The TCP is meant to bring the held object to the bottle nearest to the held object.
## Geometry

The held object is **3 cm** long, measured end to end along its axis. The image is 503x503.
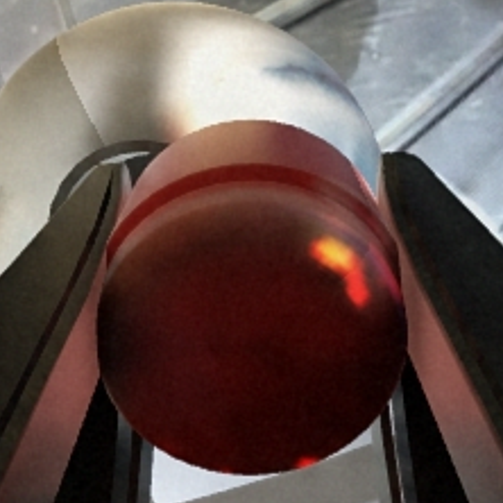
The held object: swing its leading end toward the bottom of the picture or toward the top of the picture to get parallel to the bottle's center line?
Down
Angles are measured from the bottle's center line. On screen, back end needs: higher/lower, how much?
Higher, 14°
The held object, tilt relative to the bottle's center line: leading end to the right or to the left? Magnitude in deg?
Left, 1°
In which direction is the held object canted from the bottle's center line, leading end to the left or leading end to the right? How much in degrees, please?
Left, 1°
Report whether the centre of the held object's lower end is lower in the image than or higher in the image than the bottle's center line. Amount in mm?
Lower, 0.1 mm
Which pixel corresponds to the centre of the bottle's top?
(140, 234)
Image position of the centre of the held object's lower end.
(251, 240)
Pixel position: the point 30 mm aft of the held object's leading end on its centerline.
(252, 357)
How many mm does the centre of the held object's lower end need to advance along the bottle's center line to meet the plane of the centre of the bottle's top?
Can't tell exactly when looking along the axis: probably 0 to 8 mm. A side view would help.
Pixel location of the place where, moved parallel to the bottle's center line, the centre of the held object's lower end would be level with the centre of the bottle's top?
(251, 235)
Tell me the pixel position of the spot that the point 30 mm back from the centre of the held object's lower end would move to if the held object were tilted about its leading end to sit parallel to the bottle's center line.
(248, 271)
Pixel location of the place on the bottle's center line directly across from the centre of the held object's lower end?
(134, 237)
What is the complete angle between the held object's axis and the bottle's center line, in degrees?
14°
